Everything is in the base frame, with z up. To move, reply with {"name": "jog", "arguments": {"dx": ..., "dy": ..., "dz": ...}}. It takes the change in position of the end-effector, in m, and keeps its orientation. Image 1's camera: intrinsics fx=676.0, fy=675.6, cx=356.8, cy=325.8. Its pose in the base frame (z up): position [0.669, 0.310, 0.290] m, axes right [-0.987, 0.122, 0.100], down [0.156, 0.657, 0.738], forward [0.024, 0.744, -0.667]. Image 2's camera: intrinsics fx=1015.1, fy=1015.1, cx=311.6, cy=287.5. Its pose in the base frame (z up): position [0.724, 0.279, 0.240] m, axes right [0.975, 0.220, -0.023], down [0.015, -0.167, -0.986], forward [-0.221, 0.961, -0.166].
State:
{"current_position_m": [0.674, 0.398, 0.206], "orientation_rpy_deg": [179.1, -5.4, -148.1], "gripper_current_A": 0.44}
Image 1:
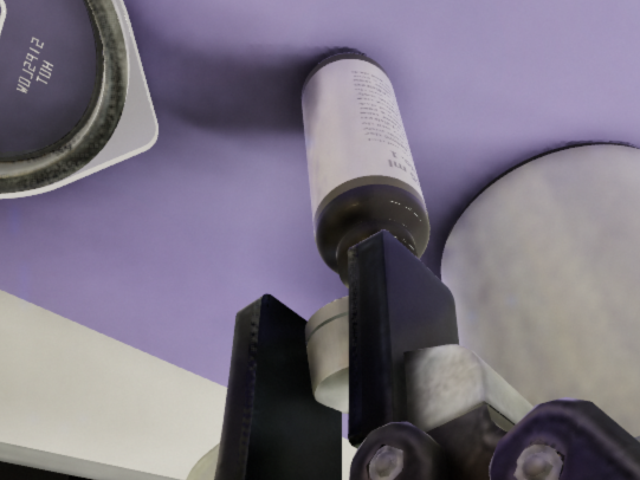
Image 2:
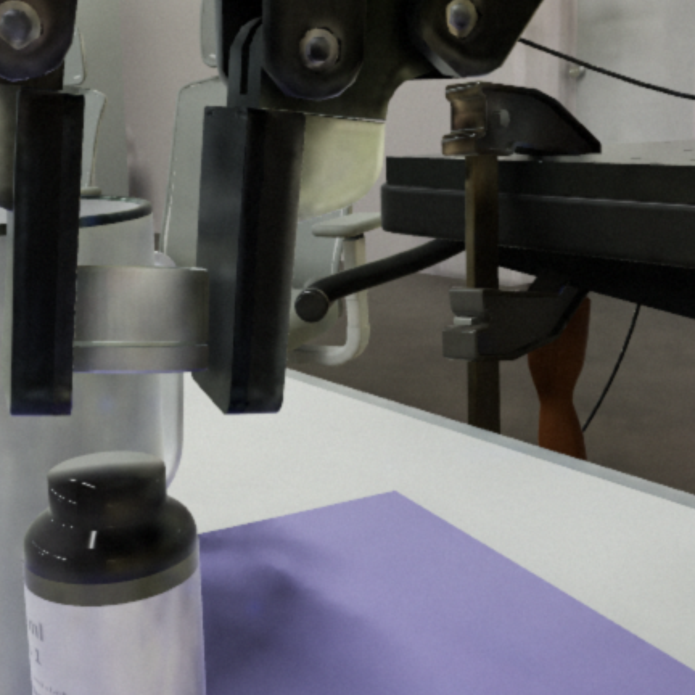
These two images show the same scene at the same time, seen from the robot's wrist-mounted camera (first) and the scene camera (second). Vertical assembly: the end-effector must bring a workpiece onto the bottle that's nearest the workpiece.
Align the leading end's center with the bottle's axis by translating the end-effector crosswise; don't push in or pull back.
{"name": "jog", "arguments": {"dx": -0.005, "dy": 0.000, "dz": 0.000}}
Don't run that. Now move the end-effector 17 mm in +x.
{"name": "jog", "arguments": {"dx": 0.017, "dy": 0.000, "dz": 0.000}}
